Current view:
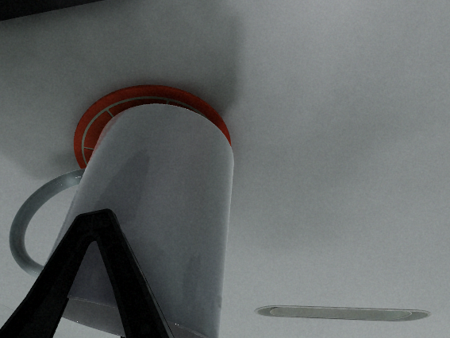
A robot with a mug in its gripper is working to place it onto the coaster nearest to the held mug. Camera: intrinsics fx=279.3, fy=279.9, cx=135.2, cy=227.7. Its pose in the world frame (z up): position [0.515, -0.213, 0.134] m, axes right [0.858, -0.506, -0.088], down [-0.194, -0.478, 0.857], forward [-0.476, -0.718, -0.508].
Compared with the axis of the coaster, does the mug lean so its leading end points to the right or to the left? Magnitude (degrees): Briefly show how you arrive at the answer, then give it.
Leading end at [164, 159]
50 mm back along its center line: [145, 233]
If it were straight, that would be at [160, 232]
The difference has a component of 14.8 px to the left
At about 1.98 px/mm, that's 14.8 / 1.98 = 7.5 mm
Its rear end leans asin(7.5 / 50) = 9° that way, so its leading end points to the right
=> 9° right
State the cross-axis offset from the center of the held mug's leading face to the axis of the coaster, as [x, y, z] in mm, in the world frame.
[-12.9, -5.8, 0.0]
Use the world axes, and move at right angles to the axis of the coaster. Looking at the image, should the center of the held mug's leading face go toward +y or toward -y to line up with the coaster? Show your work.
Move to the right ≈ -8.3 mm, along [0.87, -0.49, 0.00]
Move further from the camera ≈ 11.4 mm, along [-0.49, -0.87, 0.00]
y: -8.3 × -0.49 + 11.4 × -0.87 = -5.9 mm
=> -y
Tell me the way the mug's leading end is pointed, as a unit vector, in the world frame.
[0.15, -0.03, -0.99]
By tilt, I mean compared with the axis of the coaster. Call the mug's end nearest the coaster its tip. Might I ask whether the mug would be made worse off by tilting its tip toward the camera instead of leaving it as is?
Yes
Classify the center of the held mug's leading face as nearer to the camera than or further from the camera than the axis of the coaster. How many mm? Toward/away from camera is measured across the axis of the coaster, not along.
11.4 mm nearer
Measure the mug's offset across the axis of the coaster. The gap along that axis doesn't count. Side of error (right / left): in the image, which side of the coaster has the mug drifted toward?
Right
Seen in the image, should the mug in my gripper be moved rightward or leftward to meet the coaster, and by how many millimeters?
Leftward, 8.3 mm
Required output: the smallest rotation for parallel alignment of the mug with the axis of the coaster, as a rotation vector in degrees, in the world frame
[2, 9, 0]
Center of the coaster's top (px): [150, 160]
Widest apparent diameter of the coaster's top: 159 px
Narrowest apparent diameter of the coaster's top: 117 px
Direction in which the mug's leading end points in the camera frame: [0.24, -0.86, 0.45]
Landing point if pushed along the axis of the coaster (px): [164, 147]
